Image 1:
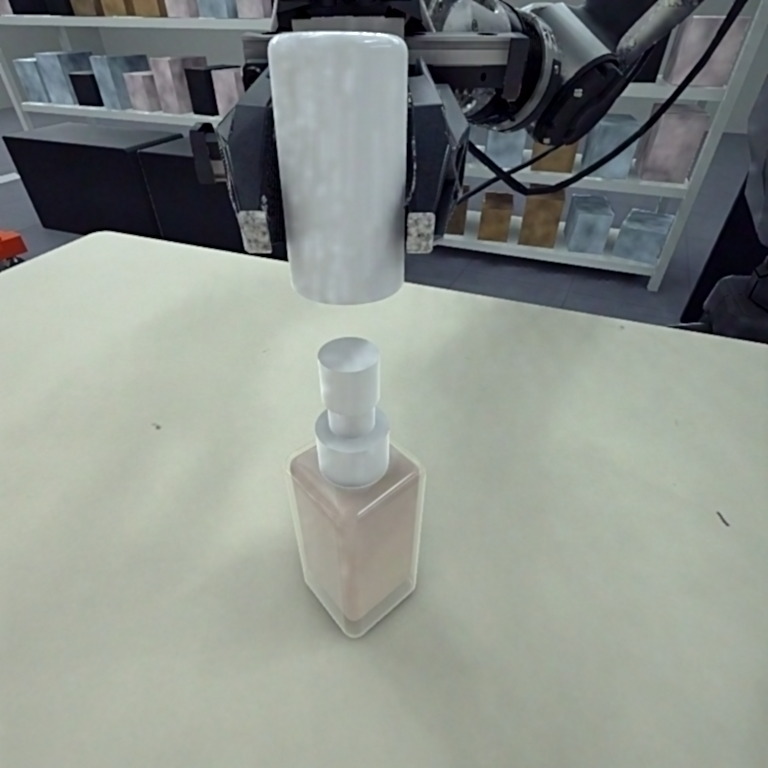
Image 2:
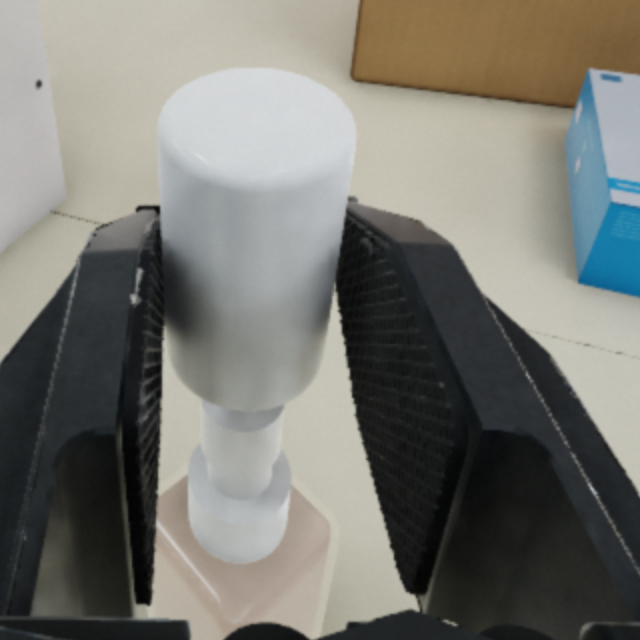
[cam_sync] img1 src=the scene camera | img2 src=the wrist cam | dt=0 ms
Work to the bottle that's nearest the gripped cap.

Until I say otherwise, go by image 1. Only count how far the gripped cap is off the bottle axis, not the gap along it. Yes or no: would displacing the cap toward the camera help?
Yes
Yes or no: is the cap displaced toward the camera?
No
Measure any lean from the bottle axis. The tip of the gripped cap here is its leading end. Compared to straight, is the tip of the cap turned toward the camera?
Yes
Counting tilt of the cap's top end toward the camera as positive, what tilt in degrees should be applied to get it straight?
4°
